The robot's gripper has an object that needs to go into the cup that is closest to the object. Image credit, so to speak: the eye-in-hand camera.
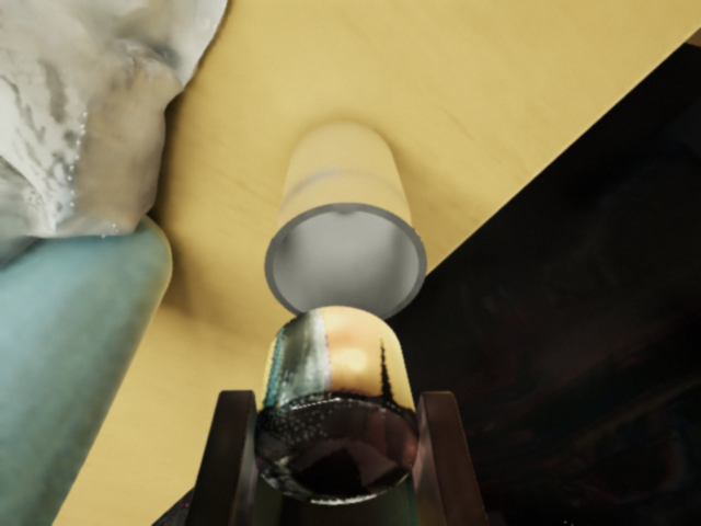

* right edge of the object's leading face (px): x=401, y=356
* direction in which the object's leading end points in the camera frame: [-0.05, -0.48, 0.88]
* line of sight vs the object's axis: 42°
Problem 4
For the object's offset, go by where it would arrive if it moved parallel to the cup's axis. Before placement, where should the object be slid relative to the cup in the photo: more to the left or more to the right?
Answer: It should be slid more to the right.
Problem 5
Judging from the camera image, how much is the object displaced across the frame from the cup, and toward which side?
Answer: 4.1 mm toward the left
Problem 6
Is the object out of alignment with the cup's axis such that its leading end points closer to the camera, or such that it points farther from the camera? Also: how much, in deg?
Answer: 10° farther
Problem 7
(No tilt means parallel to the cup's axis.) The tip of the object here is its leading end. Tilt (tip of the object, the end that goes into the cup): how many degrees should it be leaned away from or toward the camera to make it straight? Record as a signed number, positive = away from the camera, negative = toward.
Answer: -10°
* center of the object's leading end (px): x=335, y=359
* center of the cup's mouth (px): x=346, y=272
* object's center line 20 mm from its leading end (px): x=336, y=416
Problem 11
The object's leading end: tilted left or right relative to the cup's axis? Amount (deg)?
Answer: 1° left
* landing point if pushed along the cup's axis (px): x=334, y=271
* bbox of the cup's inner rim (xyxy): [273, 210, 418, 321]
